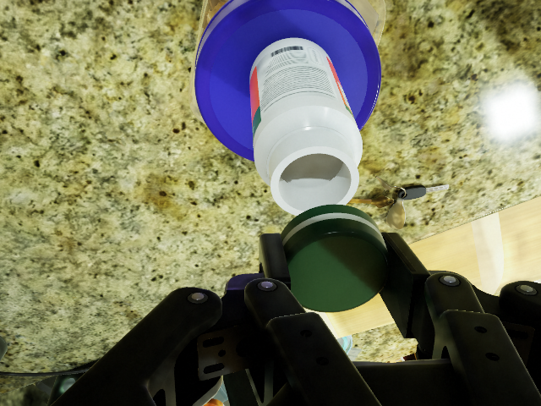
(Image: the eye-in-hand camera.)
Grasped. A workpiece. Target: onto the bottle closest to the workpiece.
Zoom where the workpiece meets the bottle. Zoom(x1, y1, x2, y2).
zoom(190, 100, 410, 320)
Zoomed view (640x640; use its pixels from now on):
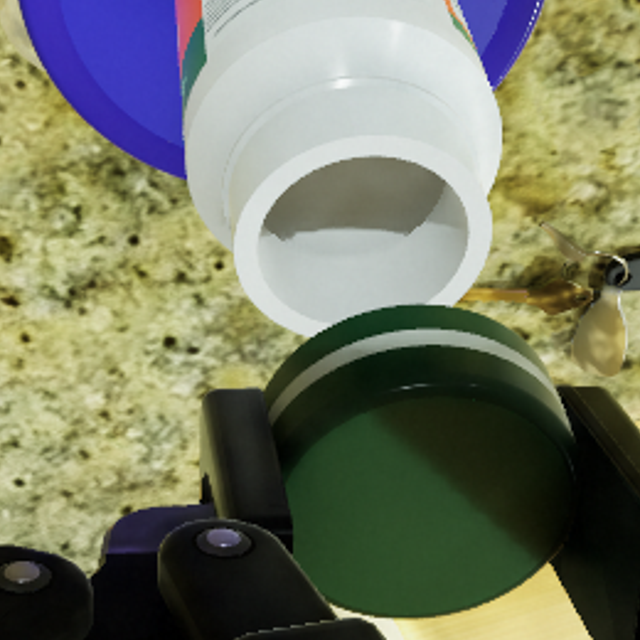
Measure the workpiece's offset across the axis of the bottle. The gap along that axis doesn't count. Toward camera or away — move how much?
2 mm toward the camera.
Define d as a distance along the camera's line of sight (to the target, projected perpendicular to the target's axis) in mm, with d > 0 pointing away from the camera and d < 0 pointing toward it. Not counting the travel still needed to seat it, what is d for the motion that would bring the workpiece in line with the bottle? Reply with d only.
-2
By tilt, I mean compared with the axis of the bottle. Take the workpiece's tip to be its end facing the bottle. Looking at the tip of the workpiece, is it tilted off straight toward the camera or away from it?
Away
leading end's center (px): (404, 429)
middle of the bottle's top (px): (363, 245)
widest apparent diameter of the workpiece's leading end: 306 px
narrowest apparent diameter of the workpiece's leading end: 232 px
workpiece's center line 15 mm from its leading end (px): (423, 511)
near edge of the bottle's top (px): (339, 138)
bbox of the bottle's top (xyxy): [233, 135, 492, 342]
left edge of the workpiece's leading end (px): (256, 461)
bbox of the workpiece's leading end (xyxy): [253, 304, 557, 540]
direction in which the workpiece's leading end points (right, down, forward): [-0.04, -0.56, 0.83]
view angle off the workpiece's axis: 40.6 degrees
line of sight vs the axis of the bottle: 38.5 degrees
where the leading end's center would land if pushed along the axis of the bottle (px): (365, 253)
